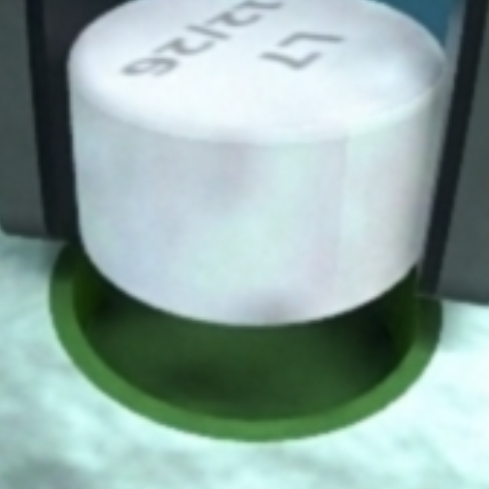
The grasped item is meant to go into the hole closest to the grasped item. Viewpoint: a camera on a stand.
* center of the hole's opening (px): (247, 282)
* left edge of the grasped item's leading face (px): (84, 206)
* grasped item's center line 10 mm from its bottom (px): (254, 116)
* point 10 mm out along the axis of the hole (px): (255, 201)
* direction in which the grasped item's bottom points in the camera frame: [-0.02, 0.80, 0.60]
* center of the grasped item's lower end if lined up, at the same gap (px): (254, 214)
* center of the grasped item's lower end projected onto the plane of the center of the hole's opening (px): (247, 280)

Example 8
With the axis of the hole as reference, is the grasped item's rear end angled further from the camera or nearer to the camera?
further

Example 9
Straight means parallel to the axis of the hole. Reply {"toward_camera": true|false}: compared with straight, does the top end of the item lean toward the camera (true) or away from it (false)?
{"toward_camera": false}

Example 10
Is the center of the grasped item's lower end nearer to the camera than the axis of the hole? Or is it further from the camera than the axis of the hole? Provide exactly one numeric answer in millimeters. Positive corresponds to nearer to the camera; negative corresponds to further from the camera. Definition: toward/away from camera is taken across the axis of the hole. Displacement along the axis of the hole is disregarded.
-0.4

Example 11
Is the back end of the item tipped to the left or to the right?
left

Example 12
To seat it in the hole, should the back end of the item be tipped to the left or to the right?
right
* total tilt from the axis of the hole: 5°
